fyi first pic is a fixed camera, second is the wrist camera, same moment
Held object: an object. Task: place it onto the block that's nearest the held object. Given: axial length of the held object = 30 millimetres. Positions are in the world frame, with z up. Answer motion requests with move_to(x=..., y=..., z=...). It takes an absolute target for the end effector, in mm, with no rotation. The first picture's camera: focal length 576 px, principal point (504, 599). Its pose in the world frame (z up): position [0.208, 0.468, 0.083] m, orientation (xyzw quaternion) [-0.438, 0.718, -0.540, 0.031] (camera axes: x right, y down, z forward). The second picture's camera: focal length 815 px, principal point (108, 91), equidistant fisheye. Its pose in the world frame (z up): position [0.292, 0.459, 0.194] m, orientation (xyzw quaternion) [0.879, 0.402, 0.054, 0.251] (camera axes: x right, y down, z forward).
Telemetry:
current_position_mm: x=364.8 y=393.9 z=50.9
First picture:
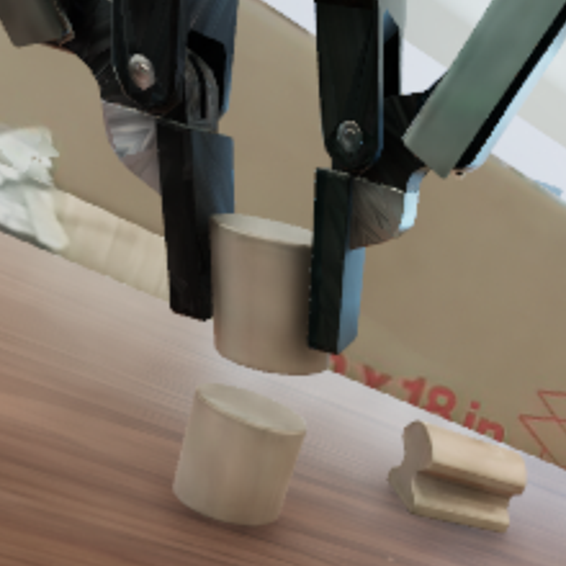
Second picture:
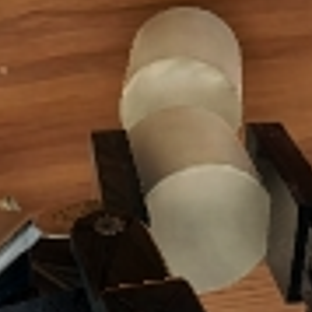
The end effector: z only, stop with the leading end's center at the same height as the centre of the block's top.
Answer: move_to(x=364.8, y=393.9, z=37.4)
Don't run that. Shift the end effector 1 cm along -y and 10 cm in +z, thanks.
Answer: move_to(x=364.8, y=383.9, z=150.9)
